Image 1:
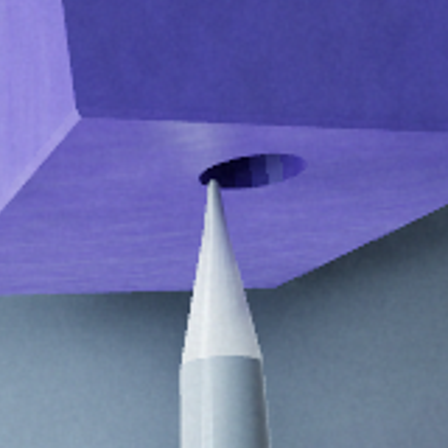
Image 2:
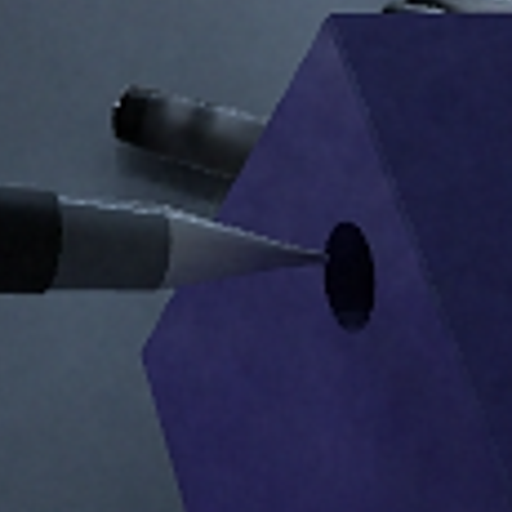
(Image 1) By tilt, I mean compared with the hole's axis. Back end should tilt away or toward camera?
away

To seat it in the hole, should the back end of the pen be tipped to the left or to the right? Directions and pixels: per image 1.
right

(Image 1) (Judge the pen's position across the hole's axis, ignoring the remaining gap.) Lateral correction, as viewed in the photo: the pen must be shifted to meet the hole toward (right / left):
Right
